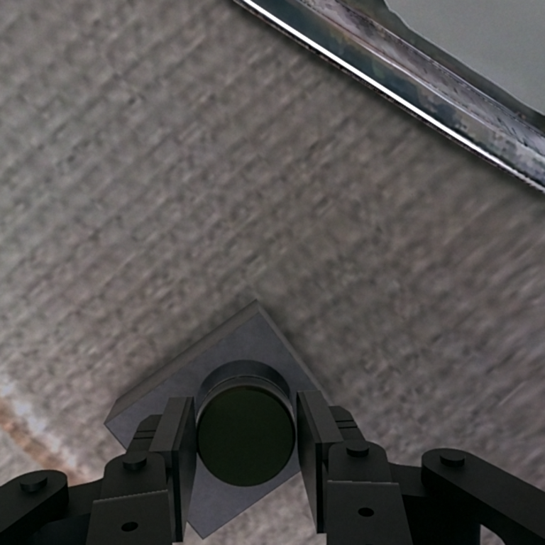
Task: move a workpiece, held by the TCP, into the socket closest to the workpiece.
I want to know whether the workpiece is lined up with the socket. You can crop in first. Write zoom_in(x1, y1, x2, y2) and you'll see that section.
zoom_in(100, 310, 330, 540)
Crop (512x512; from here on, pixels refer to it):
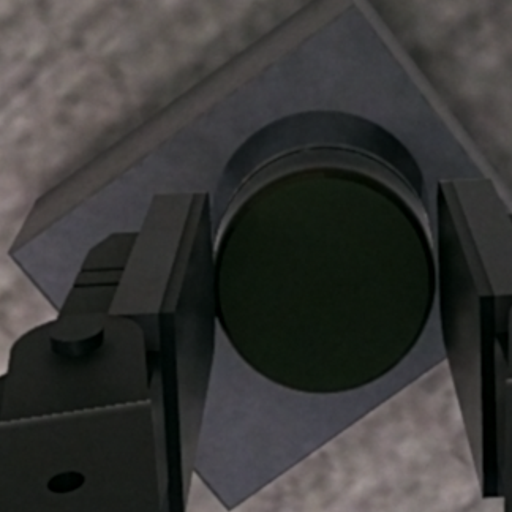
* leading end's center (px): (324, 249)
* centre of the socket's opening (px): (321, 214)
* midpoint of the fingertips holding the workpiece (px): (326, 277)
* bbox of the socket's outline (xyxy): [212, 110, 429, 315]
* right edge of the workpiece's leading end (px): (431, 242)
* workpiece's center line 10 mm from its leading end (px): (324, 267)
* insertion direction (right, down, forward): [-0.08, -0.16, 0.98]
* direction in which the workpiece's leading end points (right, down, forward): [-0.05, 0.04, 1.00]
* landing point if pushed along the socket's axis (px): (321, 196)

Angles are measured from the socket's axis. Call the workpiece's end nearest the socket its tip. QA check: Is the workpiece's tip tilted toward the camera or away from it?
The tip is tilted 11° away from the camera.

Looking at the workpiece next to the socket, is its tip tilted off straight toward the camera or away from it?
Its tip is tilted off away from the camera.

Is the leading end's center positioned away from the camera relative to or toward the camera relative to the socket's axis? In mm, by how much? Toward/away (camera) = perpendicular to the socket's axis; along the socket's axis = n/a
toward, 3.2 mm

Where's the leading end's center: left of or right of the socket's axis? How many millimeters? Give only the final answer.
right, 0.2 mm
